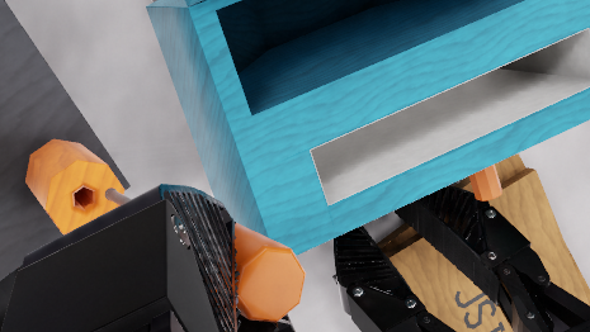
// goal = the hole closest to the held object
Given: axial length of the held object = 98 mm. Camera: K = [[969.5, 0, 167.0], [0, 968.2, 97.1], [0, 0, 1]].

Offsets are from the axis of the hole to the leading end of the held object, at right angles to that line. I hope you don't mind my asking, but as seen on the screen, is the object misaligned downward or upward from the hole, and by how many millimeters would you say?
Upward, 3.9 mm

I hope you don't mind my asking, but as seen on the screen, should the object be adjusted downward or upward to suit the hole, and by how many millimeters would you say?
Downward, 3.9 mm

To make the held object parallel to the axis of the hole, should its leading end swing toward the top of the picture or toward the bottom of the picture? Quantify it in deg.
up, 0.7°

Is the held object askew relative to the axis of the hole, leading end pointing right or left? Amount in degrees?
left, 5.5°

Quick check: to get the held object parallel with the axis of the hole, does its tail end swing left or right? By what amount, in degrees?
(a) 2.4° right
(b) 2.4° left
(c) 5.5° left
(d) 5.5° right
c

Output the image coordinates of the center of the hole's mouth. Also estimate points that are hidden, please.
(85,199)

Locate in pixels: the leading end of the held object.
(109,193)

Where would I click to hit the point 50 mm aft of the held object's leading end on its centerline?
(175,230)

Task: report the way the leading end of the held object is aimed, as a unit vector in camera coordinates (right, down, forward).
[-0.36, -0.08, 0.93]

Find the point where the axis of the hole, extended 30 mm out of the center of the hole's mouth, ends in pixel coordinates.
(107,222)

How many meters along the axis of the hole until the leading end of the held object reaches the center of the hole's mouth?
0.0121 m

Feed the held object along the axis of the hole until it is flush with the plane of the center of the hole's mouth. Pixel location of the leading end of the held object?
(100,185)

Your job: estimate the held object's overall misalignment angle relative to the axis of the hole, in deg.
5.5°
